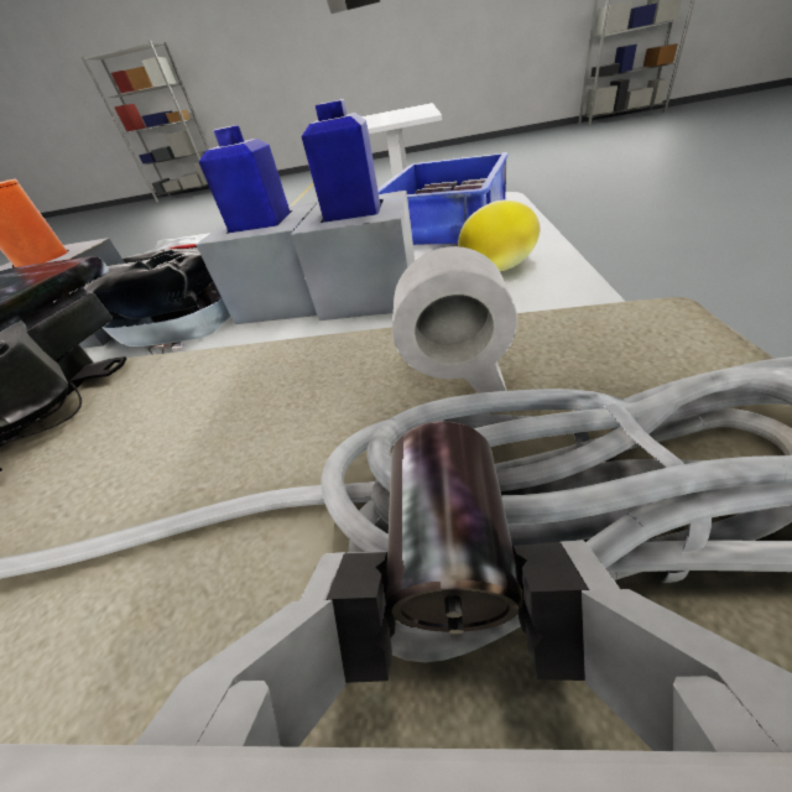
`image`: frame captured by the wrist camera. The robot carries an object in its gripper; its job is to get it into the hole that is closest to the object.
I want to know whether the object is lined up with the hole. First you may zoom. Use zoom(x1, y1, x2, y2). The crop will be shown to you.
zoom(100, 220, 580, 700)
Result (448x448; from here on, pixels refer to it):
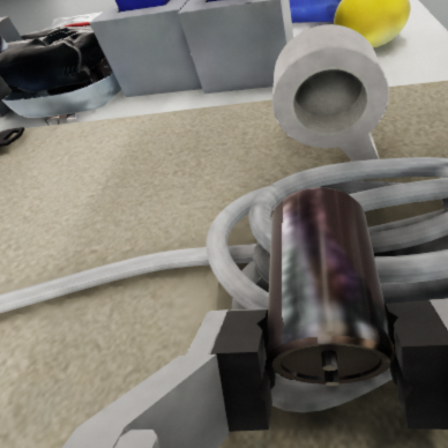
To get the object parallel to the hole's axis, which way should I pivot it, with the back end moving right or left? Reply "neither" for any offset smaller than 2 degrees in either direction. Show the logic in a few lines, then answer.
Leading end at (317, 216)
30 mm back along its center line: (326, 315)
If it were straight, that would be at (325, 314)
The difference has a component of 0.4 px right
At about 4.25 px/mm, that's 0.4 / 4.25 = 0.1 mm
Its back end leans asin(0.1 / 30) = 0° that way
Answer: neither
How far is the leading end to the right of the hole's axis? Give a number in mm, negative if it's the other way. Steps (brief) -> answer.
Leading end at (317, 216), hole at (329, 103)
Gap along the axis ≈ 58.5 mm
Pushed straight in, it lands at (308, 111)
Its miss has a component of 21.9 px left
Scale that way ≈ 2.38 px/mm
Offset = 21.9 / 2.38 = 9.2 mm
Answer: -9.2
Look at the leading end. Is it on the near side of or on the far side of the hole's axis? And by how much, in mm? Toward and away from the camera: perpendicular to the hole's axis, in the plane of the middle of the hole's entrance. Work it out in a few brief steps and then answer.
Leading end at (317, 216), hole at (329, 103)
Gap along the axis ≈ 58.5 mm
Pushed straight in, it lands at (308, 111)
Its miss has a component of 5.0 px to the far side
Scale that way ≈ 2.02 px/mm
Offset = 5.0 / 2.02 = 2.5 mm
Answer: far side, 2.5 mm
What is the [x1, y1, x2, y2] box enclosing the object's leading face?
[272, 184, 362, 242]
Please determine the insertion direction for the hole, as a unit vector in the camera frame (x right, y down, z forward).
[0.03, -0.65, 0.76]
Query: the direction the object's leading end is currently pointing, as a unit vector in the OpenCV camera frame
[0.02, -0.67, 0.74]
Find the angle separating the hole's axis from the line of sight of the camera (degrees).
32 degrees
